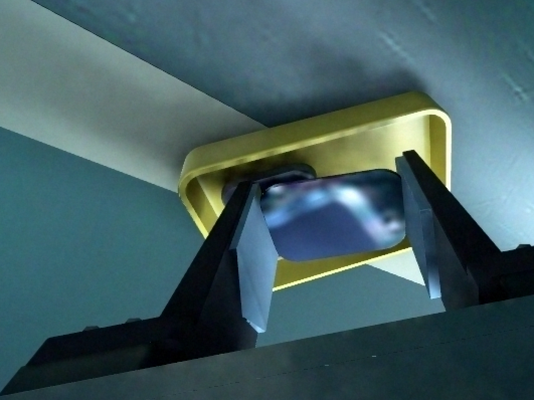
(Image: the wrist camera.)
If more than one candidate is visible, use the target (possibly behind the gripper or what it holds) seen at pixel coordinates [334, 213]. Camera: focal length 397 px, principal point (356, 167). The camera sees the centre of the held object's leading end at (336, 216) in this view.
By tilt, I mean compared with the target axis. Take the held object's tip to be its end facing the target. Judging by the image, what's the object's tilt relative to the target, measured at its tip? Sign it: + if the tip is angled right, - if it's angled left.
8°

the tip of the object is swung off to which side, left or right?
right

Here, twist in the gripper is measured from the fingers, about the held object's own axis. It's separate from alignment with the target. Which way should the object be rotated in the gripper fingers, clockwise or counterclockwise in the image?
Counterclockwise

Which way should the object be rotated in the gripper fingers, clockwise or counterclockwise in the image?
Counterclockwise

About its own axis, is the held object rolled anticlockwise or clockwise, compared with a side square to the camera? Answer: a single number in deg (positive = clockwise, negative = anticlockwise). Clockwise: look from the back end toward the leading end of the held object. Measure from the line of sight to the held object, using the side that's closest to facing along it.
-4

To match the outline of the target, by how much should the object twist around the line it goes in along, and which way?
Anticlockwise, 2°.

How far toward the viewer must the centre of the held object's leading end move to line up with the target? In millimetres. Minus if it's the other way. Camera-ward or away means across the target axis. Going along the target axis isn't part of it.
-9.1

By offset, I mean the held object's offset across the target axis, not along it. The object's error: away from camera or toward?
Toward the camera.
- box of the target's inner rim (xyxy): [176, 108, 446, 296]
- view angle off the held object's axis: 46°
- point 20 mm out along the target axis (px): (346, 254)
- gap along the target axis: 10.5 mm
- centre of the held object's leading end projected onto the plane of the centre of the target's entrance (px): (330, 195)
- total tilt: 8°
